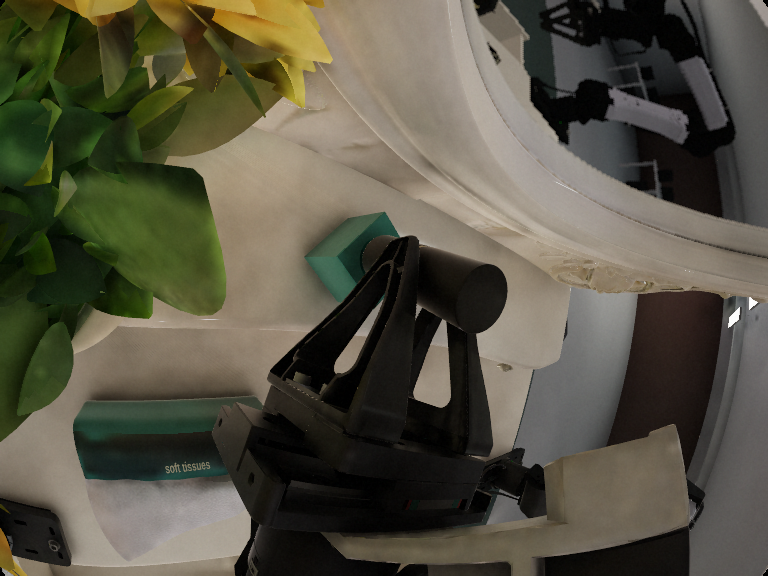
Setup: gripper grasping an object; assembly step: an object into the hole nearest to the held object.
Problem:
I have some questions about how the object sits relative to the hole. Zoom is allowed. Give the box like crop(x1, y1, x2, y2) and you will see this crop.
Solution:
crop(300, 80, 610, 390)
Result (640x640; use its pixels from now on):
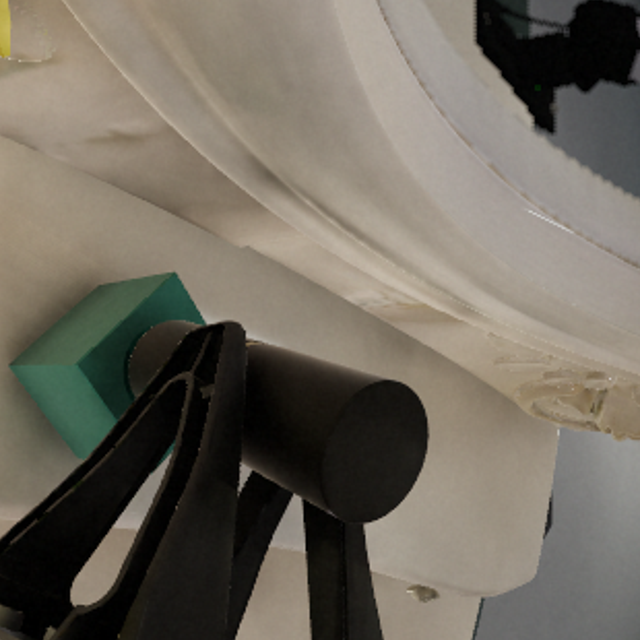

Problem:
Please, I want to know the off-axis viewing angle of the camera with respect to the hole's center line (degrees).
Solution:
37°

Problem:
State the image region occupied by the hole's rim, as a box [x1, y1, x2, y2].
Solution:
[123, 324, 197, 418]

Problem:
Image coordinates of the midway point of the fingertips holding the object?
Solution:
[274, 367]

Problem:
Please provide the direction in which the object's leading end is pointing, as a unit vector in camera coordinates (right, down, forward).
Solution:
[-0.45, -0.26, 0.85]

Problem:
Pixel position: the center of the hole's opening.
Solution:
[161, 371]

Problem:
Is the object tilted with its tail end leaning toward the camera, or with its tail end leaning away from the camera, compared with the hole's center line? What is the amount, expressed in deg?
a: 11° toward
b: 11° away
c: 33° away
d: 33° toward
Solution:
a

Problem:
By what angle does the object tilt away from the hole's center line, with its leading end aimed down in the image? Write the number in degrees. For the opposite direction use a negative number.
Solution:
-11

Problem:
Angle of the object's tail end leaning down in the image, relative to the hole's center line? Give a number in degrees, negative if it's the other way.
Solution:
11

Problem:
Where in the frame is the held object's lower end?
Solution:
[172, 368]

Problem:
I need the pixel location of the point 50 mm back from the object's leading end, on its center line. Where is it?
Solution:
[292, 417]

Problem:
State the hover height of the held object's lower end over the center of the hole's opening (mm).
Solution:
12 mm

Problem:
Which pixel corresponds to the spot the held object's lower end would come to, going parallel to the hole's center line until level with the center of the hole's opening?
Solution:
[145, 368]

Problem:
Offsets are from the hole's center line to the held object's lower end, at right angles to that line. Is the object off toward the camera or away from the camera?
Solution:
toward the camera

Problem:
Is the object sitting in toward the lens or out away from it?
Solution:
in
